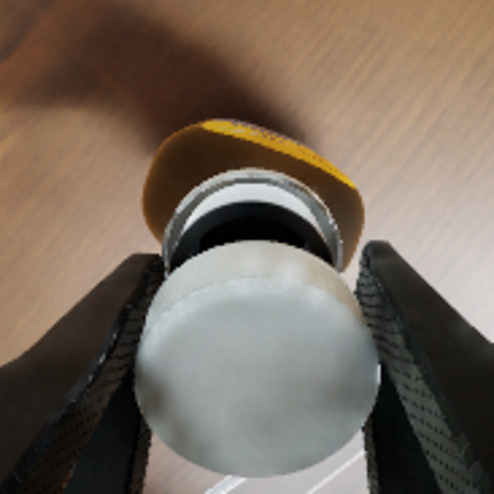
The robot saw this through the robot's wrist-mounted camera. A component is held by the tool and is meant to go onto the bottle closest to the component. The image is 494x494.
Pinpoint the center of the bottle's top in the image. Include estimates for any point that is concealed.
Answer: (251, 281)
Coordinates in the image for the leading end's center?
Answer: (255, 341)
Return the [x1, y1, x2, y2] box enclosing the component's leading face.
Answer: [145, 240, 364, 428]
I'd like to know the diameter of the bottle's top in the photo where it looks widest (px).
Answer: 169
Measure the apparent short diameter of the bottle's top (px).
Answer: 154
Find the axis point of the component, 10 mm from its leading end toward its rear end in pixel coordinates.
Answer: (256, 374)
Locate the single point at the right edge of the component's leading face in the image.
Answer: (364, 338)
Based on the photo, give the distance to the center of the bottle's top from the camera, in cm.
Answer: 9.7 cm
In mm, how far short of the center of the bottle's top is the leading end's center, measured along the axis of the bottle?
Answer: 6.5 mm
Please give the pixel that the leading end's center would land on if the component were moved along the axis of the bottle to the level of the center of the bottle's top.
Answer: (255, 325)
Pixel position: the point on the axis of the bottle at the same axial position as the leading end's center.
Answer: (251, 294)
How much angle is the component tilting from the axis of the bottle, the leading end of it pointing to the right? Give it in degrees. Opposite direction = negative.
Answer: -1
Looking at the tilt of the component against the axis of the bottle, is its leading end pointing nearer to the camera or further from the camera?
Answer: Nearer
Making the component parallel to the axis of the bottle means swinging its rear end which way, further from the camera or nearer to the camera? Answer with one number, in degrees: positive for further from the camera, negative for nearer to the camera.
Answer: -4
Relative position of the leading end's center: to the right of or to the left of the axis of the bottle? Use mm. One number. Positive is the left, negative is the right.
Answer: -0.7
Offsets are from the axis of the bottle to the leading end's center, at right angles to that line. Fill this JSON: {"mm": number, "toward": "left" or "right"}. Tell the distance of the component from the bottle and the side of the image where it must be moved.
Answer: {"mm": 0.7, "toward": "left"}
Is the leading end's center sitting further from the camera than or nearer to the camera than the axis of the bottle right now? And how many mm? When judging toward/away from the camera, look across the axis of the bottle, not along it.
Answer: 7.2 mm further
